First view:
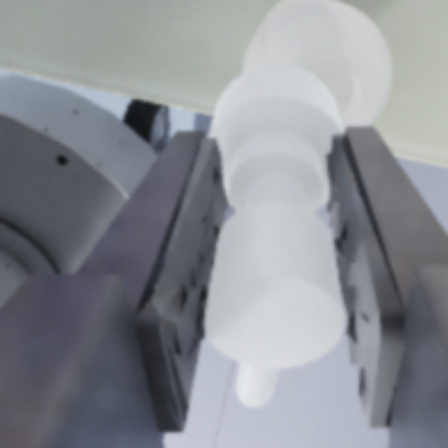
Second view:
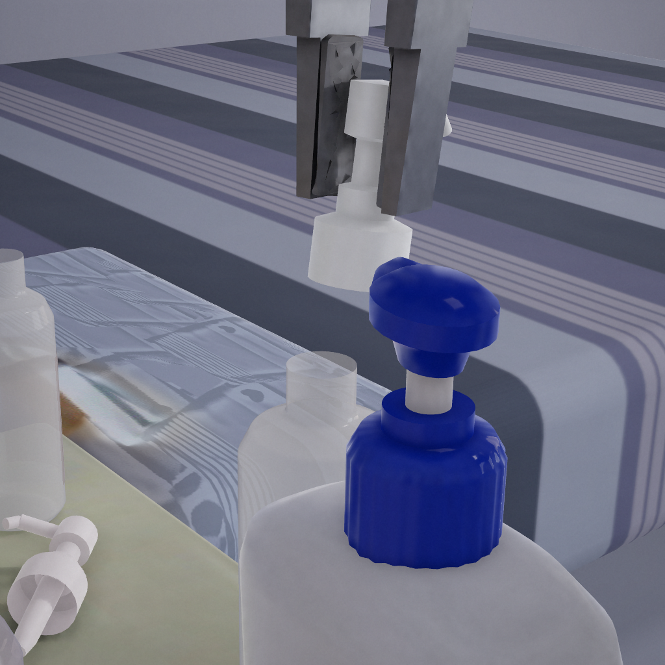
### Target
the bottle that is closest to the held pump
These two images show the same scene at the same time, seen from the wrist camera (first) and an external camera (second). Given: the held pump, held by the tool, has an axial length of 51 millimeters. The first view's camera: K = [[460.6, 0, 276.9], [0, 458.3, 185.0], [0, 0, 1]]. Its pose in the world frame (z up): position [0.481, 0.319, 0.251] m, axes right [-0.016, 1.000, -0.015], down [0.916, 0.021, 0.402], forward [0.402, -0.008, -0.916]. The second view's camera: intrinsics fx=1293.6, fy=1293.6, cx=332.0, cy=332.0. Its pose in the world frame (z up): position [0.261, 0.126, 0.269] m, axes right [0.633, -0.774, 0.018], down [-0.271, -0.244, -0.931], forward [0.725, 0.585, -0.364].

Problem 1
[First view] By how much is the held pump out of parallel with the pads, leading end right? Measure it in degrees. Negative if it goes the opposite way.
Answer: 0.7

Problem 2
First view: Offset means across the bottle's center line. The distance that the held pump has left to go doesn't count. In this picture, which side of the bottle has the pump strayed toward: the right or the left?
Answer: It has strayed toward the left.

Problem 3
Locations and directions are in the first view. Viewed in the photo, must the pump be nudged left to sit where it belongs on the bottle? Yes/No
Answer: No

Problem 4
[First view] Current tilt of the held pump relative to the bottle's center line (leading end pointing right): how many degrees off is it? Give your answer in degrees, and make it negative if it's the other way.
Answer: 0.0

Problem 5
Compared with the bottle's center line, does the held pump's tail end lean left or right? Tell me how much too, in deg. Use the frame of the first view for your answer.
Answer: 0.0°

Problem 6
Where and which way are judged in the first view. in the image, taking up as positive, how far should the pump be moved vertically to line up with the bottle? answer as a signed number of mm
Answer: -0.9 mm

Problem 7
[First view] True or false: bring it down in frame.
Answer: True

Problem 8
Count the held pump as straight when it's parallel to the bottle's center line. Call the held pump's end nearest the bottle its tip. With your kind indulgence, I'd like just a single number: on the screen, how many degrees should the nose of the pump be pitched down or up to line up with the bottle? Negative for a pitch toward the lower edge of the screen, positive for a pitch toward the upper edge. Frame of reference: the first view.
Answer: -12.4°
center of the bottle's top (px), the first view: (319, 87)
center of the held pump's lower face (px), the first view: (277, 123)
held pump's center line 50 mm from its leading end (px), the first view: (270, 332)
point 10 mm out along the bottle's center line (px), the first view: (322, 95)
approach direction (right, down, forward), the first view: [0.02, -0.40, 0.92]
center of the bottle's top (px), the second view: (320, 410)
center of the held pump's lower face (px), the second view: (355, 283)
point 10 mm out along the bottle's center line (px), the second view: (321, 376)
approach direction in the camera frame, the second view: [-0.02, 0.93, 0.36]
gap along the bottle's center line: 0.0394 m
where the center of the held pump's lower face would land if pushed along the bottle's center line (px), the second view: (352, 423)
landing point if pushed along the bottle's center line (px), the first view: (279, 84)

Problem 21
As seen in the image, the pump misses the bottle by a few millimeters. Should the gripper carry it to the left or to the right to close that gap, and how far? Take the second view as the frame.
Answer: To the left, 8.5 mm

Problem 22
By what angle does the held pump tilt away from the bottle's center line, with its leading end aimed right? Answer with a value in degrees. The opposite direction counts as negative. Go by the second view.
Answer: -7.5
